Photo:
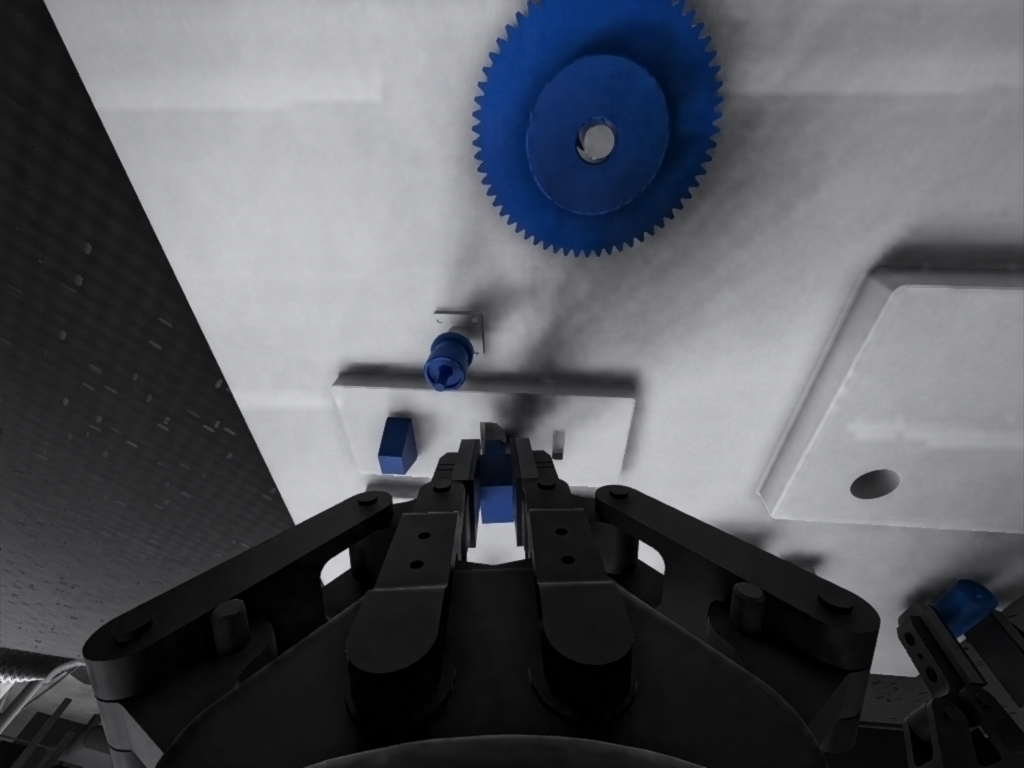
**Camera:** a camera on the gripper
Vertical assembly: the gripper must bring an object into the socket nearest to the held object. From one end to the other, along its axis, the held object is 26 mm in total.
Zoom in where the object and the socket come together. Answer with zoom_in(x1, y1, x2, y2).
zoom_in(440, 410, 560, 530)
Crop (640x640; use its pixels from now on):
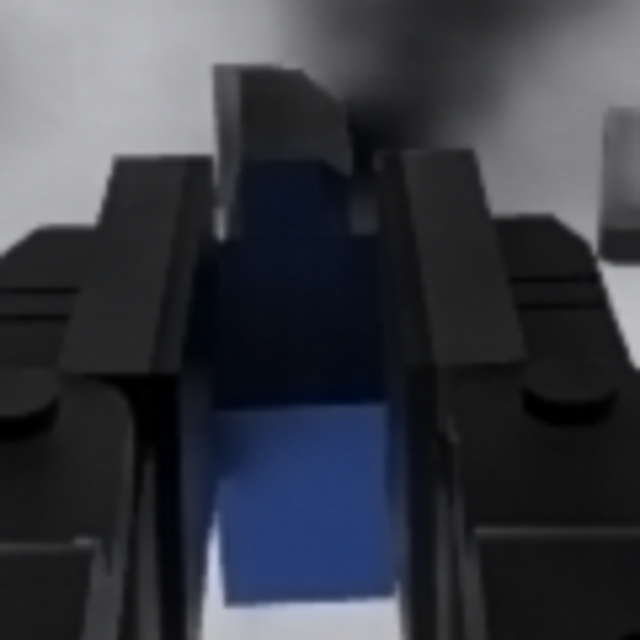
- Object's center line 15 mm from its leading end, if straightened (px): [277, 385]
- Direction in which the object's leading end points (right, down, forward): [-0.04, -0.59, 0.81]
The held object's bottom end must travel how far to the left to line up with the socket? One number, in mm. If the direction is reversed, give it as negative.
2.4
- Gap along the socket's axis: 2.4 mm
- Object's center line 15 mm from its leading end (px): [301, 386]
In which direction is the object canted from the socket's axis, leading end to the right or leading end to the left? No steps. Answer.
Left
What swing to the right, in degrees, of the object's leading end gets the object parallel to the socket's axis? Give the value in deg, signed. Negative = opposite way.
7
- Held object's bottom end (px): [299, 237]
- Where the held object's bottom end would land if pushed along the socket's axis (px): [303, 215]
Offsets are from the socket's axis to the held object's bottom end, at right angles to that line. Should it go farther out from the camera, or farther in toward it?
Farther in toward the camera, 5.2 mm.
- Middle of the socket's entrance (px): [280, 162]
